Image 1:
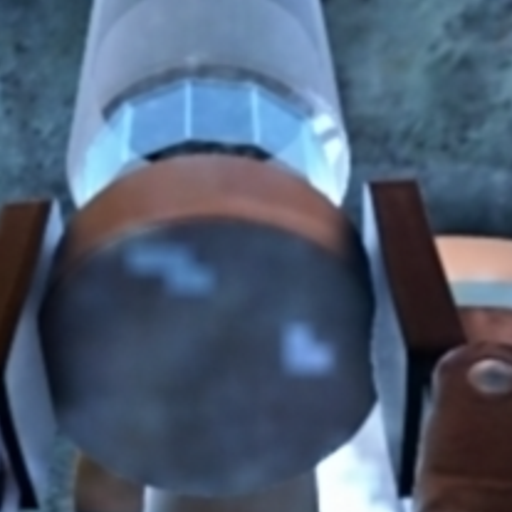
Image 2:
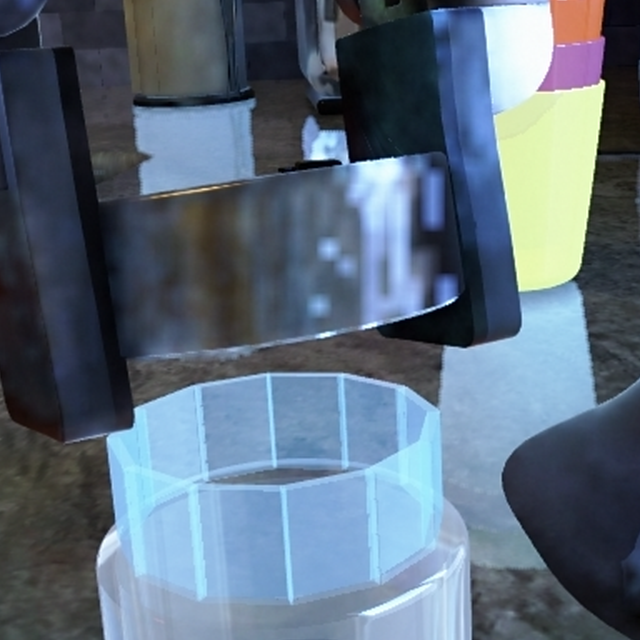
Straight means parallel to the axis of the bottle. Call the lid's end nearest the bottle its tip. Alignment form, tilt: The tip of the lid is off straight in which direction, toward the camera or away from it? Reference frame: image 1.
The tip is off straight by 10° away from the camera.
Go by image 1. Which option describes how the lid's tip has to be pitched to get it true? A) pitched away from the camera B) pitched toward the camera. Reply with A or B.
B
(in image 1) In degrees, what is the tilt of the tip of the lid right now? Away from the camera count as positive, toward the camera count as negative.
+10°
